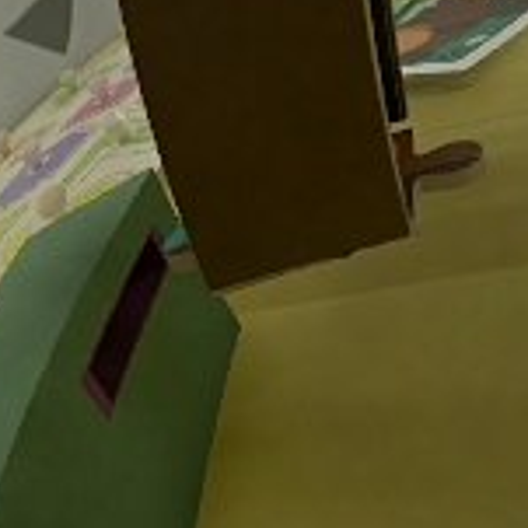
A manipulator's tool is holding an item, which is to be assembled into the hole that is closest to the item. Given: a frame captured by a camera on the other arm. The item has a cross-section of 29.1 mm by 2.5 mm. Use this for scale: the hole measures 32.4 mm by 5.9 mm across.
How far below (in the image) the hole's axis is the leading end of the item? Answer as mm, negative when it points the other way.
-5
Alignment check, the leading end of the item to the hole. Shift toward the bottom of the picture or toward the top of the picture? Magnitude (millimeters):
5 mm down
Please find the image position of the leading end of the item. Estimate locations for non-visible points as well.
(167, 252)
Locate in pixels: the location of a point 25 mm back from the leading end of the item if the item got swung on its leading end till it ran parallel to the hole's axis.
(307, 185)
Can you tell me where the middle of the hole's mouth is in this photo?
(130, 311)
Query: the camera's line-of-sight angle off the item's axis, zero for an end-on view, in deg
68.2
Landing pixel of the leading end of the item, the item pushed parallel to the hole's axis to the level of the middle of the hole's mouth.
(116, 279)
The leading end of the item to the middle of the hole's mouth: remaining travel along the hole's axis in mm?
10 mm
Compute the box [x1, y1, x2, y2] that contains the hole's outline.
[88, 235, 167, 403]
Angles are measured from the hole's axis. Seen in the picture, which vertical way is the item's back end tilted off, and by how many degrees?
Down, 6.2°
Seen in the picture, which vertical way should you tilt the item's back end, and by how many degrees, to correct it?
Up, 6.2°
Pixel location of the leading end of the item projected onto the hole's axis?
(181, 286)
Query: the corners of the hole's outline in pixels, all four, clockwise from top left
(150, 235), (167, 265), (112, 403), (88, 369)
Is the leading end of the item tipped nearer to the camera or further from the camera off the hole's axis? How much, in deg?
8.3 degrees nearer
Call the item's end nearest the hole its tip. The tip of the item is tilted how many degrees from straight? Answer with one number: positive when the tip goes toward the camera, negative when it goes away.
+8.3°
